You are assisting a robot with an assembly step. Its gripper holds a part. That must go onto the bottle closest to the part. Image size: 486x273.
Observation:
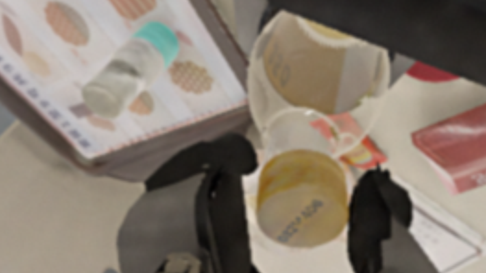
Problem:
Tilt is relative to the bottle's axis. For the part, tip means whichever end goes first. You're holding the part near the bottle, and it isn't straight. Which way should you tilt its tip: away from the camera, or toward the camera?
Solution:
toward
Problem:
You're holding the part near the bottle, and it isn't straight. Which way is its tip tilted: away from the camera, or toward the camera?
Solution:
away
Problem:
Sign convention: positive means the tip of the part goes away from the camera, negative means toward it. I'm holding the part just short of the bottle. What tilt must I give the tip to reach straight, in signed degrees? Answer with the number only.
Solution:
-3
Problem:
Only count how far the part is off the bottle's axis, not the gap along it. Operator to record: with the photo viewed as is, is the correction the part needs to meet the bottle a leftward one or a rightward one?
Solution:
Leftward
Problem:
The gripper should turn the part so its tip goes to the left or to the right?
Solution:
So the tip goes to the right.
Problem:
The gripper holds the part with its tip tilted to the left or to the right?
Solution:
The tip is tilted to the left.
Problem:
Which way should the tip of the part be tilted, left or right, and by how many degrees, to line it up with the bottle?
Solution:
Right, 9 degrees
